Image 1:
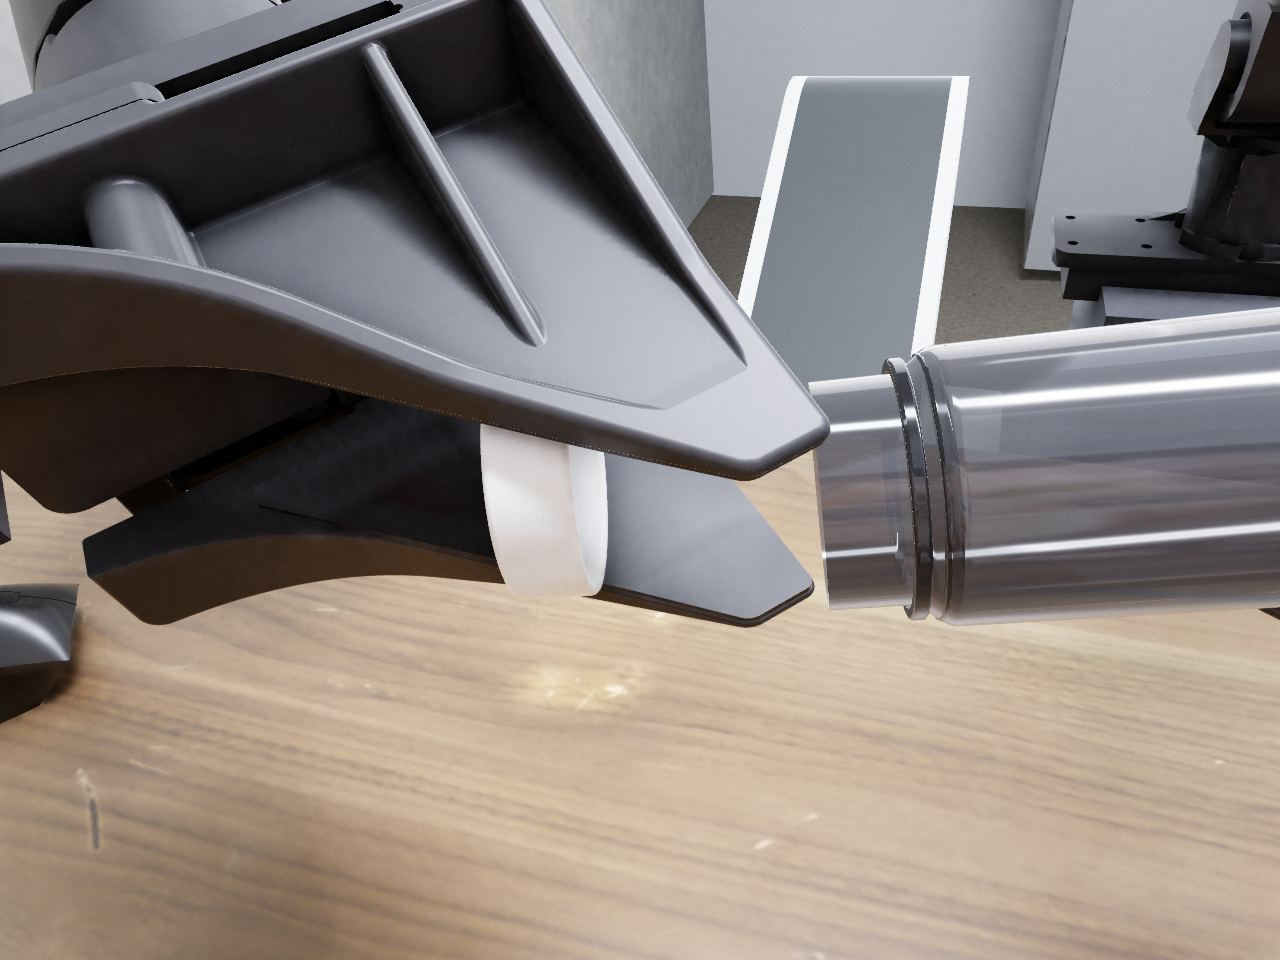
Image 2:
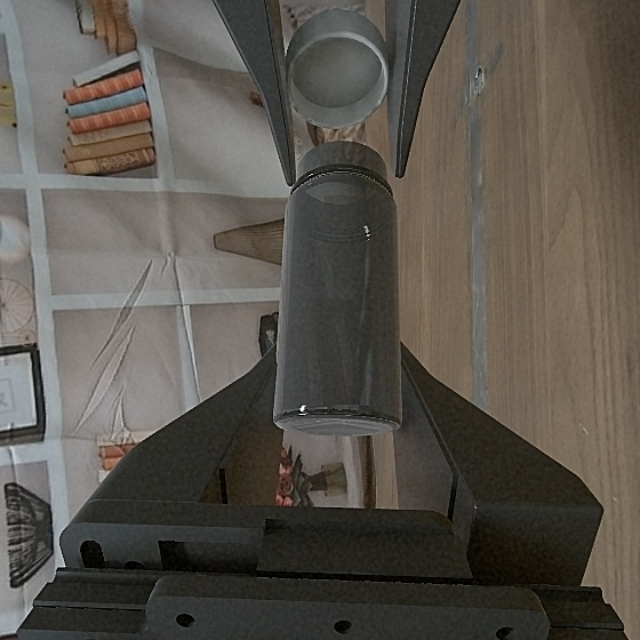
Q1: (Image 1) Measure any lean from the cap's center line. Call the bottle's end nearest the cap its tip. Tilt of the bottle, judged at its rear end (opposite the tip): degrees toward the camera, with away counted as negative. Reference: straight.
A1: 5°
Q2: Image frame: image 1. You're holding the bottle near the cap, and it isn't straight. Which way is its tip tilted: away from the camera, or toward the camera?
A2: away
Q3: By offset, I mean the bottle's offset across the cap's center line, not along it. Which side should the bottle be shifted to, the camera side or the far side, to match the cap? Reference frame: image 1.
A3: The far side, 4.8 mm.
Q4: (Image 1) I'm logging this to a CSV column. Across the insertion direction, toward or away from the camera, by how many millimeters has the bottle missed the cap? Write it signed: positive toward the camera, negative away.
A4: 4.8
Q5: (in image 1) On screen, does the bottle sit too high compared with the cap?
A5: No
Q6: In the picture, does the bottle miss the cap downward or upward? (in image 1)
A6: It misses downward in the picture.
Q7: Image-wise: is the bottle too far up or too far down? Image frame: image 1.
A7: Too far down
